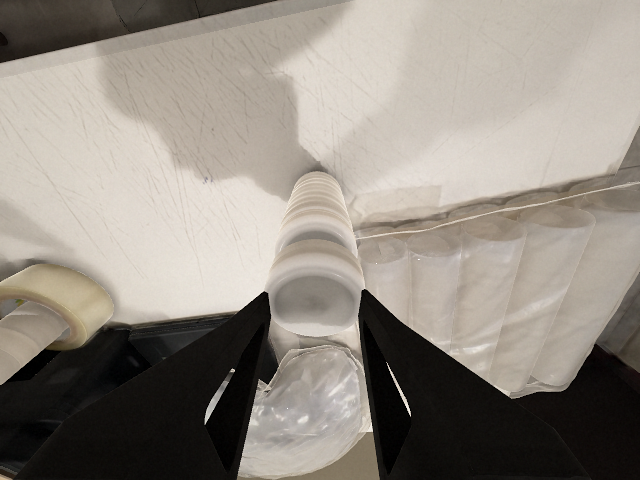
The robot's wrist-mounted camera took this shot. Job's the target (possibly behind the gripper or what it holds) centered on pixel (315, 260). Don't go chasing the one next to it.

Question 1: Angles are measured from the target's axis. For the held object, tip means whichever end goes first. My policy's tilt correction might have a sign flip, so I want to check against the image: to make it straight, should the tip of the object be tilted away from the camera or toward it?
The tip should be tilted away from the camera.
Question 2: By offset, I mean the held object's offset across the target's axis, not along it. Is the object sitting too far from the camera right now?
Yes
